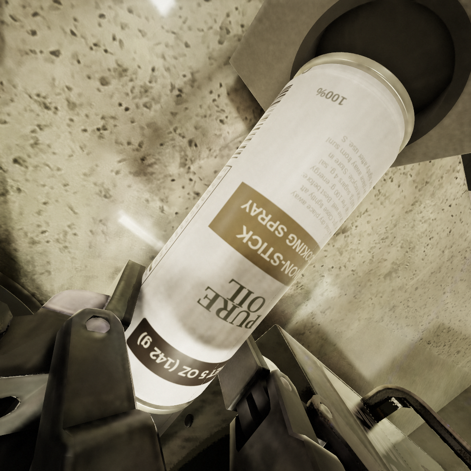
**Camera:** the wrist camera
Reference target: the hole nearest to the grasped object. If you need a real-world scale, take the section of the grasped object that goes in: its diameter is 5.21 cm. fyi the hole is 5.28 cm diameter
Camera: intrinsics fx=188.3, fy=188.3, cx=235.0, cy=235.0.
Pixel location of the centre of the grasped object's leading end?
[341, 119]
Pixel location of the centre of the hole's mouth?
[356, 97]
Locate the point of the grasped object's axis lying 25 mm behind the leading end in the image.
[302, 168]
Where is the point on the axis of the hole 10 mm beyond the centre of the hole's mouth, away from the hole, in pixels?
[345, 114]
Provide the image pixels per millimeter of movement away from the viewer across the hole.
2.8
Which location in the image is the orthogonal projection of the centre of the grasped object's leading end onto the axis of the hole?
[347, 111]
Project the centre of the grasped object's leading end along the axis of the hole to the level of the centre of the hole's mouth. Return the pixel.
[350, 106]
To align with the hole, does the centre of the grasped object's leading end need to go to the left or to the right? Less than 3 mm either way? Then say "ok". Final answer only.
ok
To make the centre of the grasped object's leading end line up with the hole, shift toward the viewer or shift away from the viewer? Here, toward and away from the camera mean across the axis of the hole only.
toward
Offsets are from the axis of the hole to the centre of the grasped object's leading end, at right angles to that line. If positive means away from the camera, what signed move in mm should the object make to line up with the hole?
-4 mm
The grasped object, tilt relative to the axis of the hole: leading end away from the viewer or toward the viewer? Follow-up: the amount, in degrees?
toward, 15°
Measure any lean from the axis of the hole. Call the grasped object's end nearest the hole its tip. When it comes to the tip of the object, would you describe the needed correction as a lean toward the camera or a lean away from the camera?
Away
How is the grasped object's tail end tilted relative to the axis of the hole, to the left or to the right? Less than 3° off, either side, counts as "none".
left
